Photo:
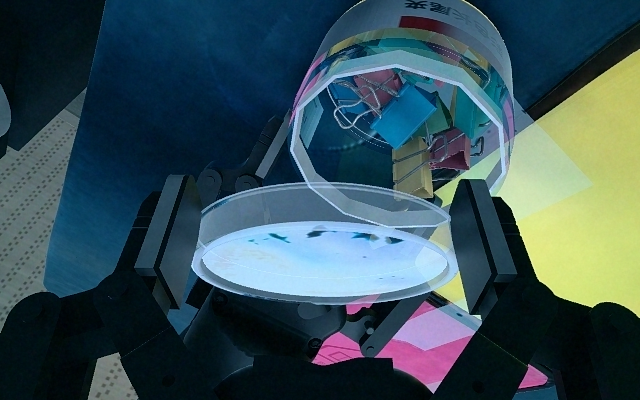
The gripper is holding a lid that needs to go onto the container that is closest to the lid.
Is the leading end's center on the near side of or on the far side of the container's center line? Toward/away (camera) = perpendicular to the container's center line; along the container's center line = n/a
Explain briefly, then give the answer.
Leading end at (324, 242), container at (392, 160)
Gap along the axis ≈ 44.6 mm
Pushed straight on, it lands at (347, 167)
Its miss has a component of 17.6 px to the far side
Scale that way ≈ 1.58 px/mm
Offset = 17.6 / 1.58 = 11.1 mm
So: Far side

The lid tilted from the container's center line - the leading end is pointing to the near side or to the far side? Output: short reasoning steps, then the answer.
Leading end at (324, 242)
10 mm back along its center line: (324, 266)
If it were straight, that would be at (318, 263)
The difference has a component of 3.2 px to the far side
At about 1.36 px/mm, that's 3.2 / 1.36 = 2.4 mm
Its rear end leans asin(2.4 / 10) = 14° that way, so its leading end points to the near side
So: Near side

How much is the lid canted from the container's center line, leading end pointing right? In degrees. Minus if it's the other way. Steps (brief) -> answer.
Leading end at (324, 242)
10 mm back along its center line: (324, 266)
If it were straight, that would be at (318, 263)
The difference has a component of 6.3 px right
At about 2.56 px/mm, that's 6.3 / 2.56 = 2.5 mm
Its rear end leans asin(2.5 / 10) = 14° that way, so its leading end points left
So: -14
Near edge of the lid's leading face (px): (342, 182)
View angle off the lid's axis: 70°
